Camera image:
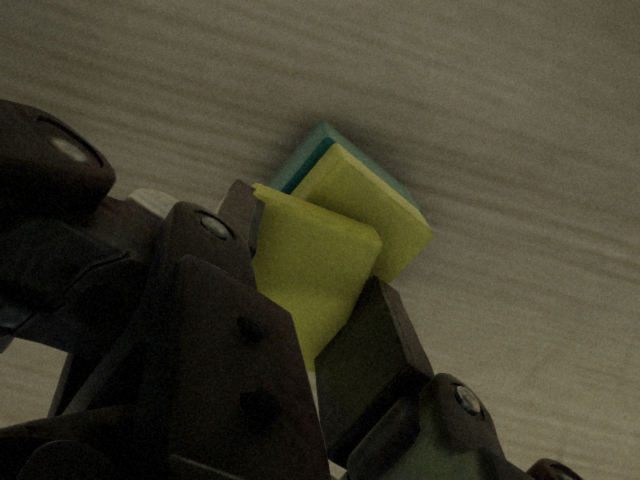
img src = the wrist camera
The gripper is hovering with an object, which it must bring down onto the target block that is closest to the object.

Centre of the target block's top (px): (342, 252)
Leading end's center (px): (288, 270)
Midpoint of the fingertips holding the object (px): (290, 272)
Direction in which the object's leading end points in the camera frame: [-0.07, -0.31, 0.95]
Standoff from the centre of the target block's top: 2 mm
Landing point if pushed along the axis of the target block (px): (288, 267)
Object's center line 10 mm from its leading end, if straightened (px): (288, 291)
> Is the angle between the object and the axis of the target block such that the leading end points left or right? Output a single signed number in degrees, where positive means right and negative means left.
-1
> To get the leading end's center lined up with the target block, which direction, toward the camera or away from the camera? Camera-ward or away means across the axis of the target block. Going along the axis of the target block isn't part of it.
Toward
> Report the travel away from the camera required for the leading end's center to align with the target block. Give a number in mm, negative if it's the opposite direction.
-2
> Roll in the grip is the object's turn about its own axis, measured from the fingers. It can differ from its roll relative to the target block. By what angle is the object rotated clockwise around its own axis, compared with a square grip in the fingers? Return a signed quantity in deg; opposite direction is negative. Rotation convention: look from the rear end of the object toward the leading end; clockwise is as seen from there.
-15
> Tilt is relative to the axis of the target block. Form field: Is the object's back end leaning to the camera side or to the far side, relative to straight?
The back end leans 4° to the camera side.
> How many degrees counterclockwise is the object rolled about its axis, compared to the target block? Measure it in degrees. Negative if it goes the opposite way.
17
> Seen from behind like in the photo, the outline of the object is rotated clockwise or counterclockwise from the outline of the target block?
counterclockwise
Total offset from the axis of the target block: 12 mm
